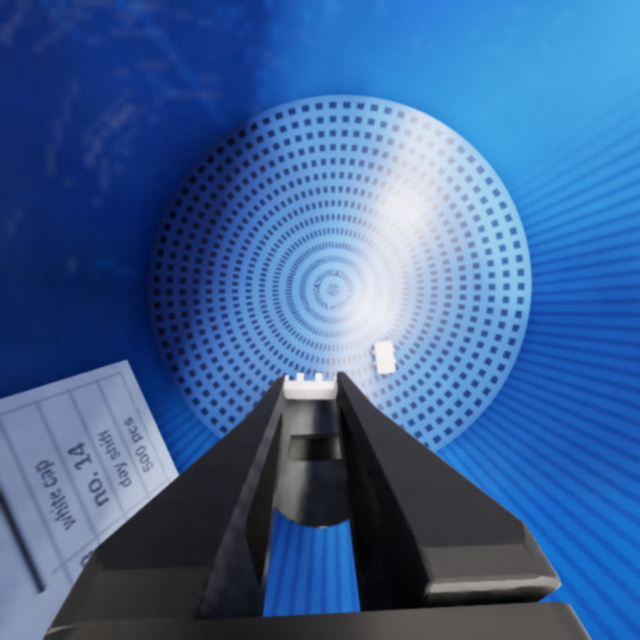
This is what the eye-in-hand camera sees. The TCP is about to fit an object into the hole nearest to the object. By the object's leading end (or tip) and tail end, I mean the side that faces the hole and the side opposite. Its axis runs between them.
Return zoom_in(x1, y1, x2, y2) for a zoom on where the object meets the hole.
zoom_in(200, 290, 380, 470)
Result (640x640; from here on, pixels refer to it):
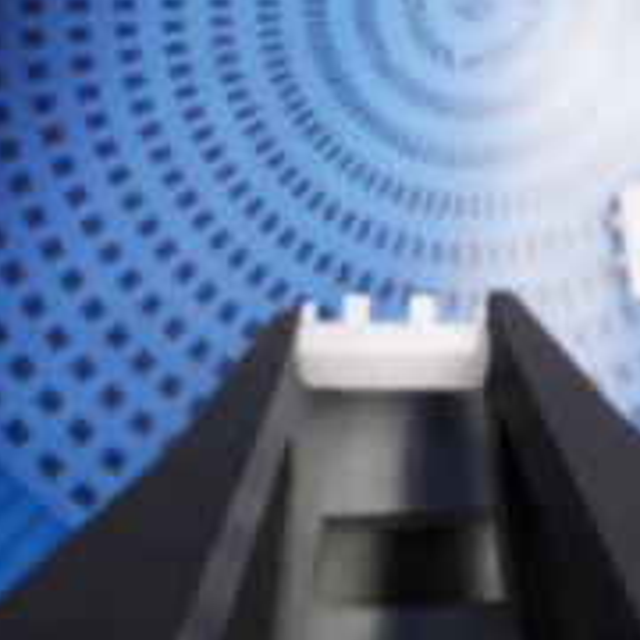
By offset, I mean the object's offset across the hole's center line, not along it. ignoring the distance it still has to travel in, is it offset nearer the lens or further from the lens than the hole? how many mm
further from the lens, 20.4 mm
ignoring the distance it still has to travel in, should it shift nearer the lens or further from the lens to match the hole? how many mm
nearer the lens, 20.4 mm
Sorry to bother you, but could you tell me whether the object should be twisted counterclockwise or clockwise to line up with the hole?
Counterclockwise
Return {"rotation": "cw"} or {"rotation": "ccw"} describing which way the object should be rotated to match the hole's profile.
{"rotation": "ccw"}
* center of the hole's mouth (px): [423, 556]
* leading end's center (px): [392, 367]
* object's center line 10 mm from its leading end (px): [393, 338]
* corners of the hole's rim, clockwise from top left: [314, 516], [526, 505], [537, 598], [312, 611]
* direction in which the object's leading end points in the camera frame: [-0.03, 0.60, 0.80]
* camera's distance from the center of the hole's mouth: 12.6 cm
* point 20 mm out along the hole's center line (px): [432, 518]
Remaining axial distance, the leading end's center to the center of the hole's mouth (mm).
Hard to tell from nearly end-on: roughly 7 to 21 mm. A side view would help.
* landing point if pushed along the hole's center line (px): [391, 394]
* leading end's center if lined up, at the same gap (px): [427, 538]
